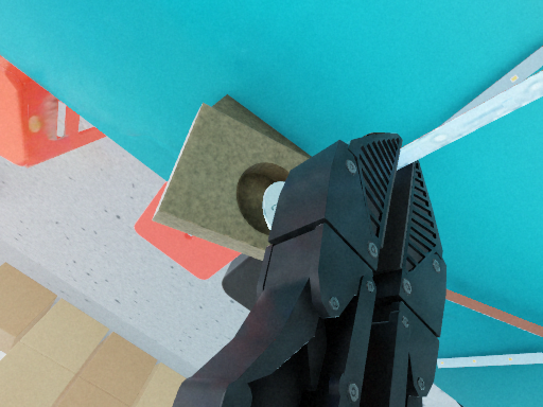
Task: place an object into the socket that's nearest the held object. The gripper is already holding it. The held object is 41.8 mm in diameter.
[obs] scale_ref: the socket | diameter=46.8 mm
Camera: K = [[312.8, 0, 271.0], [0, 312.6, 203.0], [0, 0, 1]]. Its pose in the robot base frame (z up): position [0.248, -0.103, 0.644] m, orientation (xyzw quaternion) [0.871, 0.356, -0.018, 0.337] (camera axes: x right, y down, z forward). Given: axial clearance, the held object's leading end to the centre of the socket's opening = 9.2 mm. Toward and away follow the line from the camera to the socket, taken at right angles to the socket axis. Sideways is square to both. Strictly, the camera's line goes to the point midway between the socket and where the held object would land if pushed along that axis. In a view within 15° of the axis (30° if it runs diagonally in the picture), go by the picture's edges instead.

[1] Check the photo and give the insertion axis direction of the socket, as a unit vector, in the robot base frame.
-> [0.00, -0.93, -0.37]
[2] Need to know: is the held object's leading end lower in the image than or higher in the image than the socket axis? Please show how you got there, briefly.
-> Leading end at [289, 215], socket at [272, 198]
Gap along the axis ≈ 9.2 mm
Pushed straight in, it lands at [281, 219]
Its miss has a component of 23.2 px toward the bottom of the picture
Scale that way ≈ 1.64 px/mm
Offset = 23.2 / 1.64 = 14.1 mm
Answer: Lower
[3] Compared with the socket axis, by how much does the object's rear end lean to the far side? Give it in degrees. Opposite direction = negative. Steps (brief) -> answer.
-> Leading end at [289, 215]
50 mm back along its center line: [363, 180]
If it were straight, that would be at [346, 189]
The difference has a component of 23.1 px to the far side
At about 1.5 px/mm, that's 23.1 / 1.5 = 15.4 mm
Its rear end leans asin(15.4 / 50) = 18° that way, so its leading end points to the near side
Answer: 18
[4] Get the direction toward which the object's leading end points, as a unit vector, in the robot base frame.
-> [-0.14, -0.99, -0.10]
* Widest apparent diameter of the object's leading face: 72 px
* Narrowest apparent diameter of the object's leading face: 44 px
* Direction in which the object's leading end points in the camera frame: [-0.68, 0.37, 0.64]
